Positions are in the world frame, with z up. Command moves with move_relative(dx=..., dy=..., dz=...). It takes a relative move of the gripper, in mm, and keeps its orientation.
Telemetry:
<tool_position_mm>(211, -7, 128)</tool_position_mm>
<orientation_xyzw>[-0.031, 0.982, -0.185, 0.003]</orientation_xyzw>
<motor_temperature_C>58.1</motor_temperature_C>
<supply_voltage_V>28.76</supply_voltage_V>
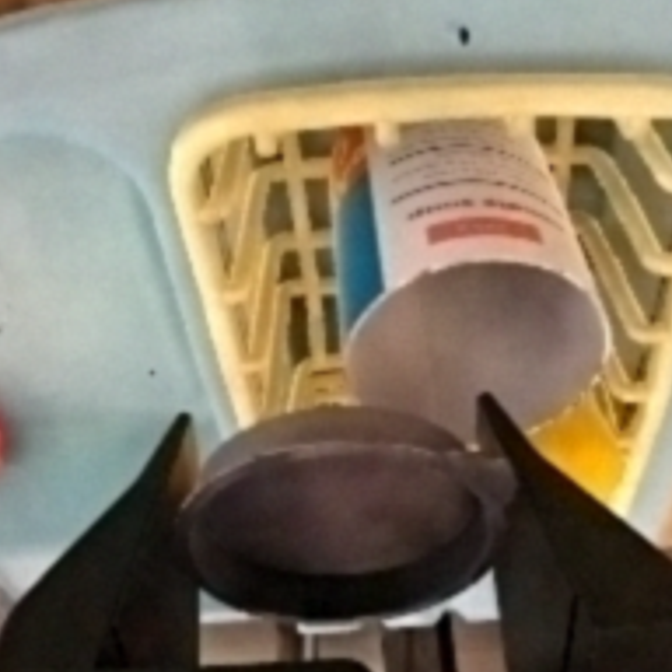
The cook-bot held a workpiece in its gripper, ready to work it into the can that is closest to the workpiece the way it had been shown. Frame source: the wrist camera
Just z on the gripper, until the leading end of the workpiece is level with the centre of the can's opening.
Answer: move_relative(dx=0, dy=0, dz=-33)
